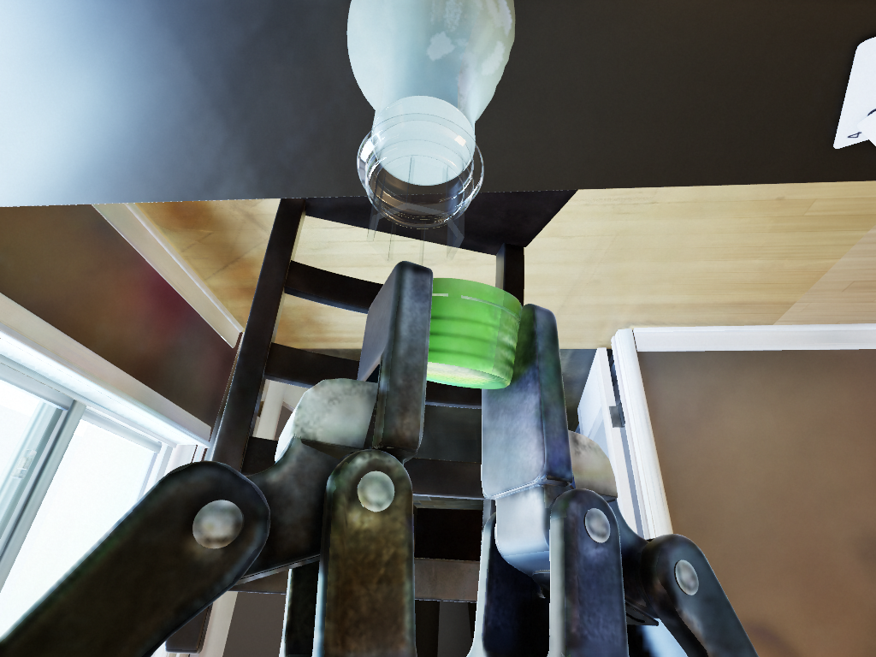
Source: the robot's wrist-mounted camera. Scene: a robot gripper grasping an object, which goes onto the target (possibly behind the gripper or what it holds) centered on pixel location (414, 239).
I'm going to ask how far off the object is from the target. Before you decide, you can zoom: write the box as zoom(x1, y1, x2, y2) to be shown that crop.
zoom(290, 120, 630, 460)
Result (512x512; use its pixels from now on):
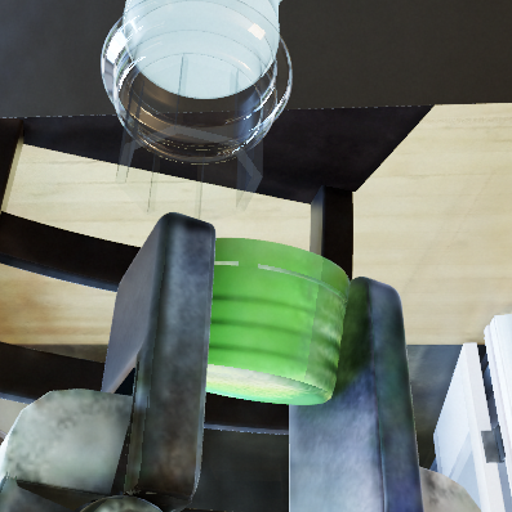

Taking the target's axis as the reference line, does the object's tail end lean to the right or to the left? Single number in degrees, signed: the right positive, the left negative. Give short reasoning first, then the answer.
Leading end at (261, 270)
10 mm back along its center line: (250, 336)
If it were straight, that would be at (260, 329)
The difference has a component of 8.7 px to the left
At about 7.12 px/mm, that's 8.7 / 7.12 = 1.2 mm
Its tail end leans asin(1.2 / 10) = 7° that way, so its leading end points to the right
Answer: -7

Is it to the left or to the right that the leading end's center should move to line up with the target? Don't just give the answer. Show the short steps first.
Leading end at (261, 270), target at (188, 180)
Gap along the axis ≈ 7.8 mm
Pushed straight on, it lands at (261, 227)
Its miss has a component of 75.9 px to the right
Scale that way ≈ 6.88 px/mm
Offset = 75.9 / 6.88 = 11.0 mm
Answer: Left

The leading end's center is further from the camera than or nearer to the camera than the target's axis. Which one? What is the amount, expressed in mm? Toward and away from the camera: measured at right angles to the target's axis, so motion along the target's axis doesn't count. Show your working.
Leading end at (261, 270), target at (188, 180)
Gap along the axis ≈ 7.8 mm
Pushed straight on, it lands at (261, 227)
Its miss has a component of 43.9 px further from the camera
Scale that way ≈ 4.42 px/mm
Offset = 43.9 / 4.42 = 9.9 mm
Answer: 9.9 mm further

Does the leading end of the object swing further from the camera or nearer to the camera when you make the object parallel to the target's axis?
Further

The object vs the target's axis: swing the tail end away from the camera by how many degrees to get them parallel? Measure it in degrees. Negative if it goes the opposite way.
-17

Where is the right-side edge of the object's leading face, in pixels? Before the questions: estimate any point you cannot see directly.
(348, 284)

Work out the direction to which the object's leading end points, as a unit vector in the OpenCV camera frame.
[0.17, -0.96, 0.24]
